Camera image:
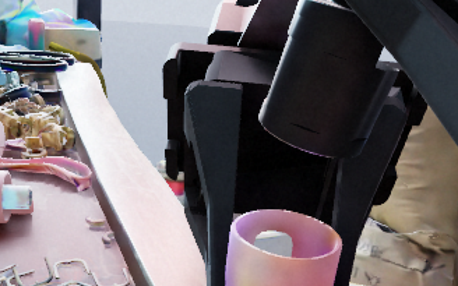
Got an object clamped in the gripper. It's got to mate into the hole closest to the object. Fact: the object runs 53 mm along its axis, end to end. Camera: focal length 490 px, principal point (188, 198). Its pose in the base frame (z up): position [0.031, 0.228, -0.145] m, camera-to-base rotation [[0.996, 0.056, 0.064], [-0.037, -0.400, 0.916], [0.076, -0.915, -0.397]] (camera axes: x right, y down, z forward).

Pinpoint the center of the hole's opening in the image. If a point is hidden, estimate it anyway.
(285, 232)

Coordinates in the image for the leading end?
(308, 135)

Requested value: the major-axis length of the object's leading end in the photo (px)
108 px

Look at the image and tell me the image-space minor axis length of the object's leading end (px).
31 px

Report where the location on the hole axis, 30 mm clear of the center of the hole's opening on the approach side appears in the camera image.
(303, 129)

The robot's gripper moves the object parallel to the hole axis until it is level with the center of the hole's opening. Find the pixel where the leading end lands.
(290, 234)

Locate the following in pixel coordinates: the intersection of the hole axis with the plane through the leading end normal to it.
(303, 133)

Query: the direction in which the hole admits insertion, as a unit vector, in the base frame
[0.00, 0.00, -1.00]

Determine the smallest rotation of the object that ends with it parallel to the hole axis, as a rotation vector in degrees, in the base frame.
[-5, -10, 0]

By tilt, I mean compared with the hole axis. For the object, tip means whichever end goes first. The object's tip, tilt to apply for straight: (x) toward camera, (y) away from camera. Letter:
x

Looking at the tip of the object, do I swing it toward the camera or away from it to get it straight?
Toward

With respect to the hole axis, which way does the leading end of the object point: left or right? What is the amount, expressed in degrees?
Left, 12 deg

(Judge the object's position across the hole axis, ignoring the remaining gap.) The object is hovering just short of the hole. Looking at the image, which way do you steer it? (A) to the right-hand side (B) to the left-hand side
B

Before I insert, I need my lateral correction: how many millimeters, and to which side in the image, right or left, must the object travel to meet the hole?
1 mm, left
